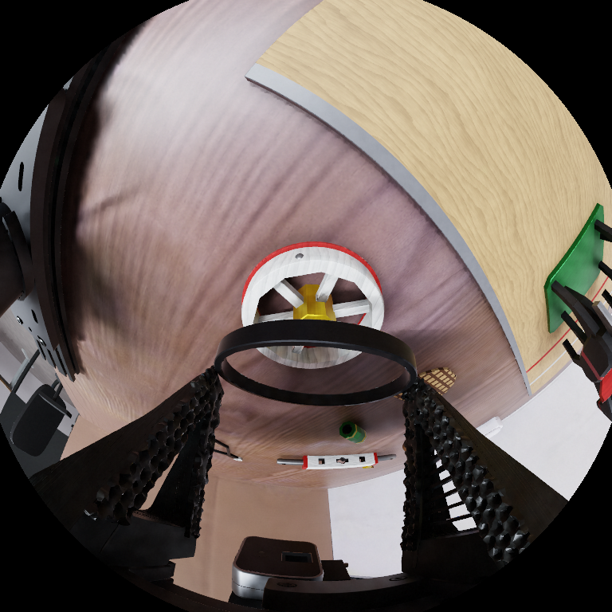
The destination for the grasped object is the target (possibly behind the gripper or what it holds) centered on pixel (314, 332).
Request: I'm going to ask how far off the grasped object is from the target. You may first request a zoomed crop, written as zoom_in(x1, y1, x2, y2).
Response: zoom_in(200, 170, 510, 480)
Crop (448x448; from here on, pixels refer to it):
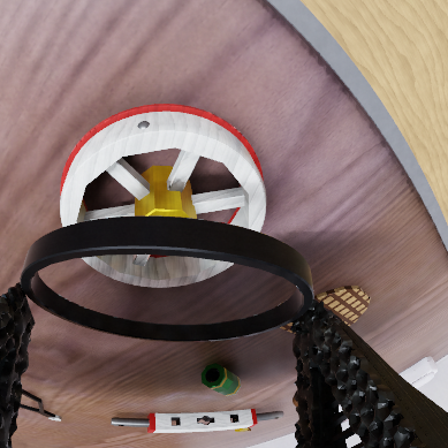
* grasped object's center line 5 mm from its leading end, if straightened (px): (167, 308)
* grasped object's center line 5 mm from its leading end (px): (165, 310)
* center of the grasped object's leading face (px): (166, 292)
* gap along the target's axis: 20.9 mm
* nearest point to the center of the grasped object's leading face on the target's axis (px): (168, 291)
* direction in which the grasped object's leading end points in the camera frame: [0.08, -0.80, 0.59]

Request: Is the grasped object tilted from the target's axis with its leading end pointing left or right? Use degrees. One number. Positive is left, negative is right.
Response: -7.1

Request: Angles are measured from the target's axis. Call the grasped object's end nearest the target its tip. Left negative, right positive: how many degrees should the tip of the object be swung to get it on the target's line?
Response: -7.1°
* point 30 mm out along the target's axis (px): (171, 321)
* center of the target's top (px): (164, 234)
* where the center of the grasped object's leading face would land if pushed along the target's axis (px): (162, 235)

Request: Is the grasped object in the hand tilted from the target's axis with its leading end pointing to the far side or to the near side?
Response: near side

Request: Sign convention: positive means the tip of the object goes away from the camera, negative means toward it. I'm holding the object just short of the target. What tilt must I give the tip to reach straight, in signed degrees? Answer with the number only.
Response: 15.8
